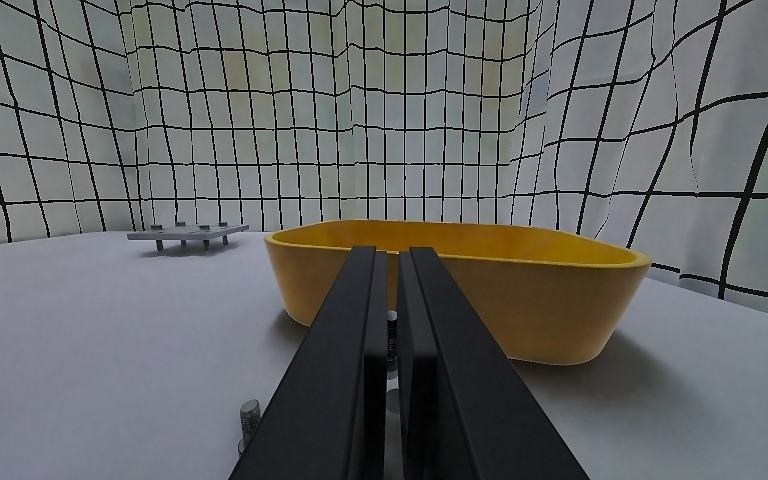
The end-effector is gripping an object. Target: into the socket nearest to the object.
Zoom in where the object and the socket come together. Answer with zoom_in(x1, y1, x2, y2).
zoom_in(280, 230, 520, 470)
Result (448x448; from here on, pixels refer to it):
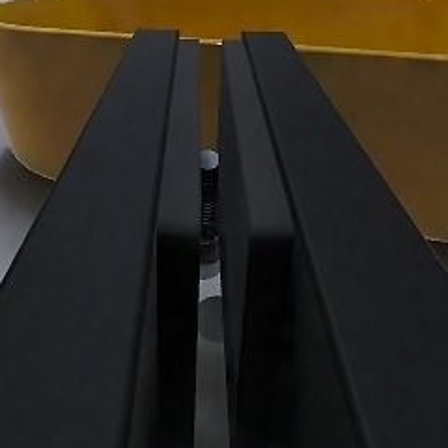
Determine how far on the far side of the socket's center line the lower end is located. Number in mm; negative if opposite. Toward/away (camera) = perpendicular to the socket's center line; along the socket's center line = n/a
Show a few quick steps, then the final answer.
Lower end at [202, 256], socket at [219, 317]
Gap along the axis ≈ 15.3 mm
Pushed straight in, it lands at [201, 326]
Its miss has a component of 10.1 px towards the camera
Scale that way ≈ 4.71 px/mm
Offset = 10.1 / 4.71 = 2.1 mm
So: -2.1
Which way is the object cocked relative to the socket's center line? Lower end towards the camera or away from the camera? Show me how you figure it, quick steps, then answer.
If it were straight, the object would be seen about 49° from end-on
It's seen about 30° from end-on
Its back end leans 49 - 30 = 19° towards the camera, so its lower end points away from the camera
So: Away
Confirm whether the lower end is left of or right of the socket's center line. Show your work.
Lower end at [202, 256], socket at [219, 317]
Gap along the axis ≈ 15.3 mm
Pushed straight in, it lands at [201, 326]
Its miss has a component of 17.6 px left
Scale that way ≈ 5.21 px/mm
Offset = 17.6 / 5.21 = 3.4 mm
So: Left
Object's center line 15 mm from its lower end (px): [205, 205]
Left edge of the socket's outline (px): [193, 316]
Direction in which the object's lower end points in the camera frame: [-0.02, 0.86, 0.51]
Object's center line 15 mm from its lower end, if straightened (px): [204, 182]
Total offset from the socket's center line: 4.0 mm
